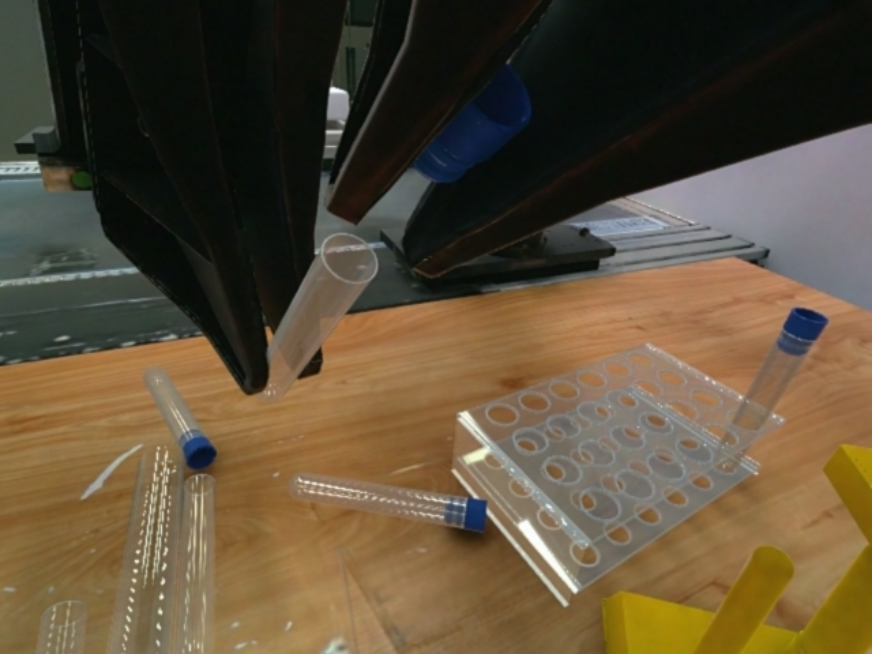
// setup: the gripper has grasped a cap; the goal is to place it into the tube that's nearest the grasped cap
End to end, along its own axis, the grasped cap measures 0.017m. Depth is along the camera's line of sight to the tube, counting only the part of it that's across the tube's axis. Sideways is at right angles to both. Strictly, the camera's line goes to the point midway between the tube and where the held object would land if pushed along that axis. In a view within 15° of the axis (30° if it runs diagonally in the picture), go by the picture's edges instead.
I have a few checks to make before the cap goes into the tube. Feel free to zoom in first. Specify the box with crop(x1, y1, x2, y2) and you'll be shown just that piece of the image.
crop(190, 0, 550, 360)
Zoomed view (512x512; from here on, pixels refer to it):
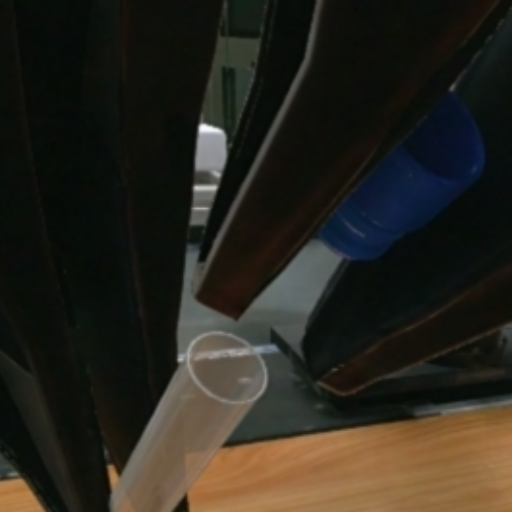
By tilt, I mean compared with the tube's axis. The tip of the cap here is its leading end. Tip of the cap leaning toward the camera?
No
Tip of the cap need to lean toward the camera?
Yes
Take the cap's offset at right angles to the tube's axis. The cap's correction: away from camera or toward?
Toward the camera.
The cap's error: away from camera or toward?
Away from the camera.
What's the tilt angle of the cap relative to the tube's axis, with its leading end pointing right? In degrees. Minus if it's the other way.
-7
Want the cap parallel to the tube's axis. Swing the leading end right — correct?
yes
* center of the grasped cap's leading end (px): [343, 223]
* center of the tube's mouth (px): [228, 367]
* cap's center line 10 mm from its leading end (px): [394, 170]
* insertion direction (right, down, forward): [-0.49, 0.44, 0.75]
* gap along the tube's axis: 28.8 mm
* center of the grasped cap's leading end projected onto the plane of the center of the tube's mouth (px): [249, 362]
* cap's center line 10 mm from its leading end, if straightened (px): [389, 155]
